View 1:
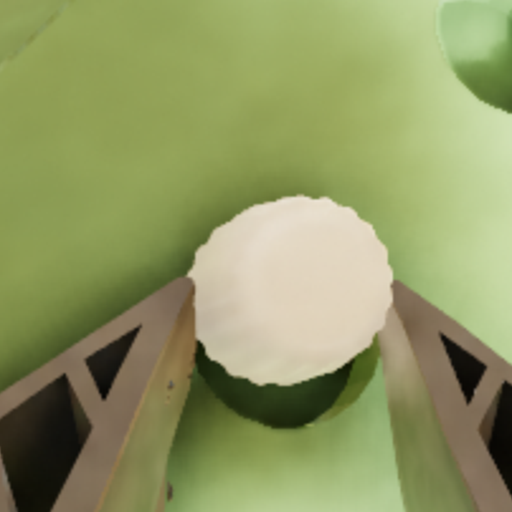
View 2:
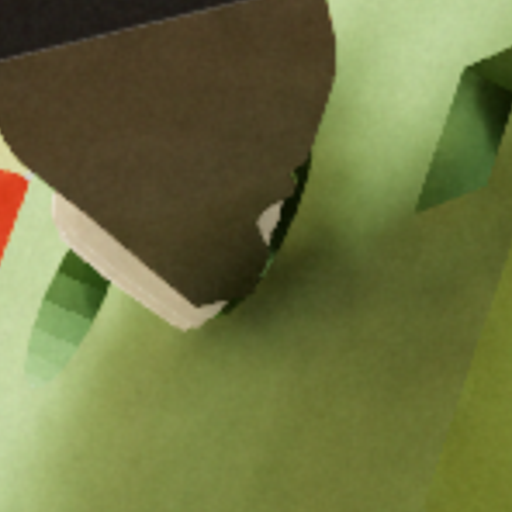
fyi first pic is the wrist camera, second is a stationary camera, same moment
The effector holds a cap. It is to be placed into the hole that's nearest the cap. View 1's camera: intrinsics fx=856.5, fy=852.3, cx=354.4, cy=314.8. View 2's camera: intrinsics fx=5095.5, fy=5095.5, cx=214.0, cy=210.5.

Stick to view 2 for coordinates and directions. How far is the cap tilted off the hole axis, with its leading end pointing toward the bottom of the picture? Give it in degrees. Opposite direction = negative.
6
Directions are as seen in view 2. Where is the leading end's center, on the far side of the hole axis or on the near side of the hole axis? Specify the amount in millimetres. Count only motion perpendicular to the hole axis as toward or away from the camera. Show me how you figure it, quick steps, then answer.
View 2: leading end at [227, 245], hole at [256, 218]
View 1: leading end at [274, 297], hole at [288, 329]
Let g be the gap along the axis, d the offset away from view 2's camera, and s the offset downward in view 2
s ≈ 3.0 mm
In view 2 it looks 1.2 mm out along the axis: 0.95 g + 0.31 d = 1.2
In view 1 it looks 0.7 mm out along the axis: 0.28 g + 0.96 d + 0.05 s = 0.7
Solving: g = 1.2 mm, d = 0.2 mm
Final answer: 0.2 mm to the far side
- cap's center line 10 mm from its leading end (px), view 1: [304, 285]
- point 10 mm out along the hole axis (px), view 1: [318, 307]
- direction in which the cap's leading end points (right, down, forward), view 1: [-0.31, 0.07, 0.95]
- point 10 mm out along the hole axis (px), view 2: [148, 167]
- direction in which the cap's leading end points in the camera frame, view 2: [0.80, 0.49, 0.35]
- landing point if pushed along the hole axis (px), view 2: [240, 252]
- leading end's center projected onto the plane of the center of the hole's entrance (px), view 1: [272, 299]
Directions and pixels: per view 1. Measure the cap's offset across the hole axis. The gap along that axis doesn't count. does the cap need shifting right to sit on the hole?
yes
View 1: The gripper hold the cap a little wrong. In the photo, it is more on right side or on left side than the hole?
Left side
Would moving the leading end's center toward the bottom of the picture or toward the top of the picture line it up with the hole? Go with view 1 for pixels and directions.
down
